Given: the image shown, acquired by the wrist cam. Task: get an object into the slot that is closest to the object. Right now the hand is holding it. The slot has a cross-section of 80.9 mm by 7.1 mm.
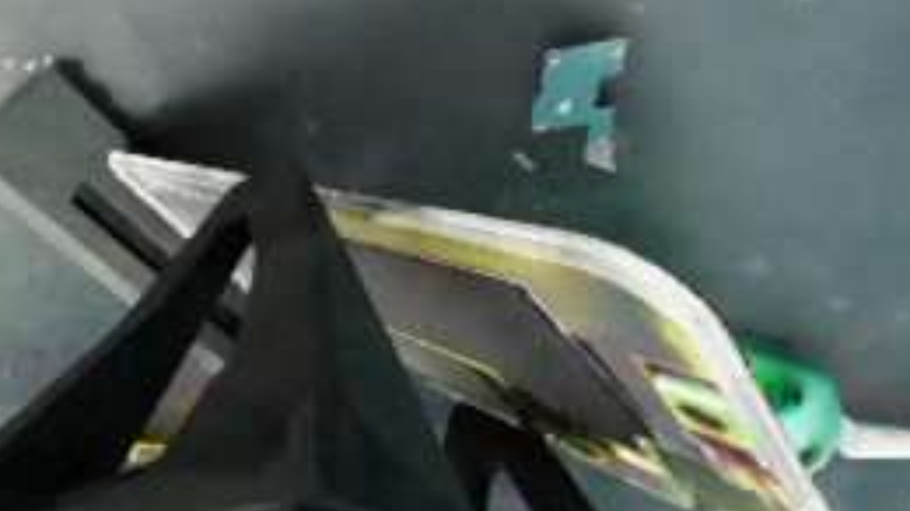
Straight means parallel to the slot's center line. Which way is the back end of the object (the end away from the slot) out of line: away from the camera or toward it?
Toward it
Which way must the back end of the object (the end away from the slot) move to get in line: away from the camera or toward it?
Away from the camera
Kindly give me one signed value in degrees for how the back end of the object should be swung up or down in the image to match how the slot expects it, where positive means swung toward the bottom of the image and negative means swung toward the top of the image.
-10°
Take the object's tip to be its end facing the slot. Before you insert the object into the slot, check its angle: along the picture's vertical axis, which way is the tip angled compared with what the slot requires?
Up
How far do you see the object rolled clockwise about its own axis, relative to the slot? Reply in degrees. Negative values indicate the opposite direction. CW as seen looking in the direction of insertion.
-1
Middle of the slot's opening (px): [173, 274]
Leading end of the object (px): [188, 233]
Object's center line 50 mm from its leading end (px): [273, 266]
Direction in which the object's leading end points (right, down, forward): [-0.56, -0.07, 0.82]
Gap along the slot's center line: 2.7 mm
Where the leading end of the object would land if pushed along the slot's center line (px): [183, 233]
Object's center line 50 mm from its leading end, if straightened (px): [295, 231]
